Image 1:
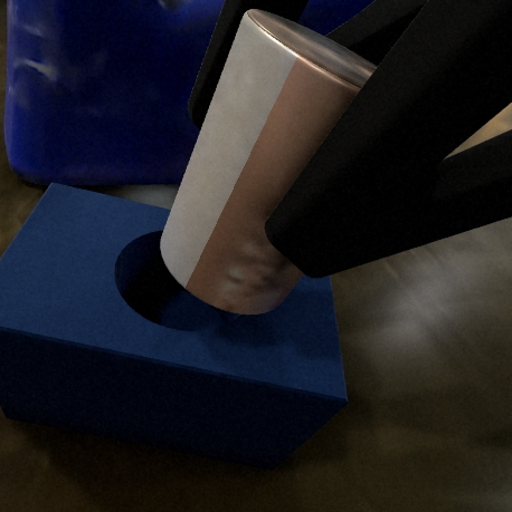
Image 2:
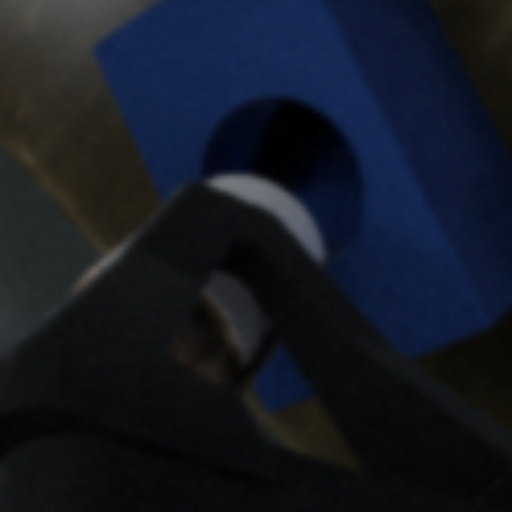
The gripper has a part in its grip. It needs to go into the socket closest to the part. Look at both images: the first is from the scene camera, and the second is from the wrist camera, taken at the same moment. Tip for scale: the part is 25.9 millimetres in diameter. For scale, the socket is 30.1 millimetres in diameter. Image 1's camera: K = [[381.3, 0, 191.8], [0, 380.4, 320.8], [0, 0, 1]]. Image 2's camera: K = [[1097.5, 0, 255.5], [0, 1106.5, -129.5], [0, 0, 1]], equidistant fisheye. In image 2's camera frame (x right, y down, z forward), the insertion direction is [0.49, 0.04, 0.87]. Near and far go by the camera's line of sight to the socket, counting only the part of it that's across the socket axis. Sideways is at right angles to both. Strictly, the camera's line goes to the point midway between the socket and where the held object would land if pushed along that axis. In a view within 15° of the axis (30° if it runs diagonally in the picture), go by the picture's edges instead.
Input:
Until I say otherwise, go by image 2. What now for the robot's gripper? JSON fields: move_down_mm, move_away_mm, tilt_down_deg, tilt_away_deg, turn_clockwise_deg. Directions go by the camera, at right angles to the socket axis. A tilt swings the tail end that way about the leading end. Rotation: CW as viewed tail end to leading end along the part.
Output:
{"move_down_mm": -6.9, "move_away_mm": -4.6, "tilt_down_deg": -10, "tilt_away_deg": 5, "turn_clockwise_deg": 0}
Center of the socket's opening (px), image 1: (184, 275)
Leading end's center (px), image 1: (224, 264)
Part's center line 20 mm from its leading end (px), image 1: (277, 169)
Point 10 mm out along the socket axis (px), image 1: (192, 239)
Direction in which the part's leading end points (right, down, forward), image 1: [-0.35, 0.63, 0.70]
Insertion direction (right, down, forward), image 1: [-0.17, 0.61, 0.78]
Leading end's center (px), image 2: (246, 251)
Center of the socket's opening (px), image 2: (279, 187)
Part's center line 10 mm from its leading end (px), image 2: (223, 276)
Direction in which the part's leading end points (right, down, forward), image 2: [0.34, -0.06, 0.94]
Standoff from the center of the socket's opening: 9.7 mm
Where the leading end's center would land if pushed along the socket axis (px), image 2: (276, 236)
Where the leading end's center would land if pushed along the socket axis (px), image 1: (213, 297)

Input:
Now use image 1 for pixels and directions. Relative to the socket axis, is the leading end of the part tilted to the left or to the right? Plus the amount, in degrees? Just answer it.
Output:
Left, 9°

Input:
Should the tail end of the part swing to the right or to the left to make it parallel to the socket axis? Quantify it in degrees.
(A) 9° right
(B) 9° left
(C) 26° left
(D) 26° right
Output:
B

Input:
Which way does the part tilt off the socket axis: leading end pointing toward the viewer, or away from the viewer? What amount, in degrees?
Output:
Toward, 6°
